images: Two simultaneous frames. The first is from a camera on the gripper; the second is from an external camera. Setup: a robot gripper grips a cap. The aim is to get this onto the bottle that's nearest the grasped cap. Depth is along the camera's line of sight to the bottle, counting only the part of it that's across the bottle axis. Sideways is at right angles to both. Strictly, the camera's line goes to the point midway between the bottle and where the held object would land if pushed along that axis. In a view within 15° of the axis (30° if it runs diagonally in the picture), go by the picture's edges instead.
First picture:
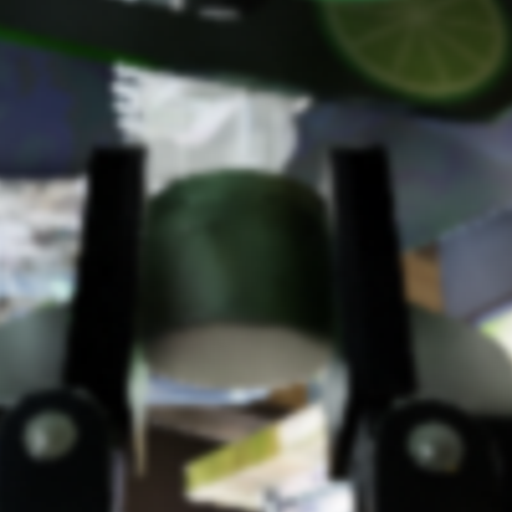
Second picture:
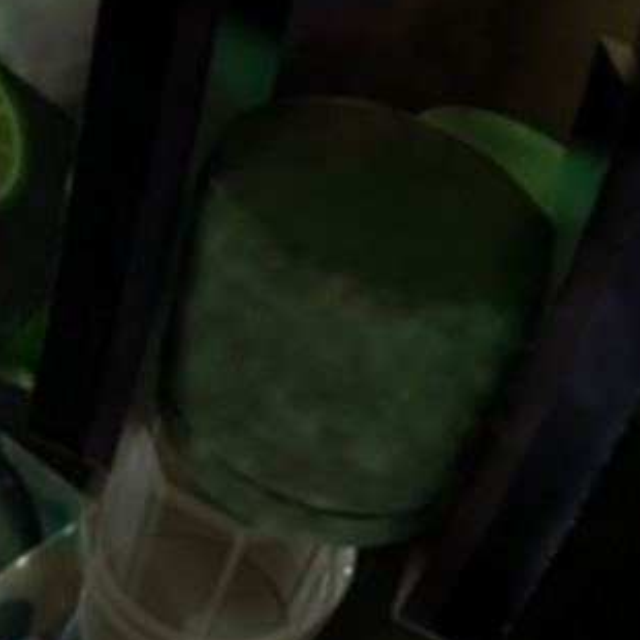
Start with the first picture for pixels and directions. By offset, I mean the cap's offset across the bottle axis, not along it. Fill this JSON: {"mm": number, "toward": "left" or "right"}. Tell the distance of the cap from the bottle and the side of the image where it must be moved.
{"mm": 3.8, "toward": "left"}
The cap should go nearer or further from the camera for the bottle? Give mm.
Further, 1.7 mm.
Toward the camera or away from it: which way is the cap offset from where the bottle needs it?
Toward
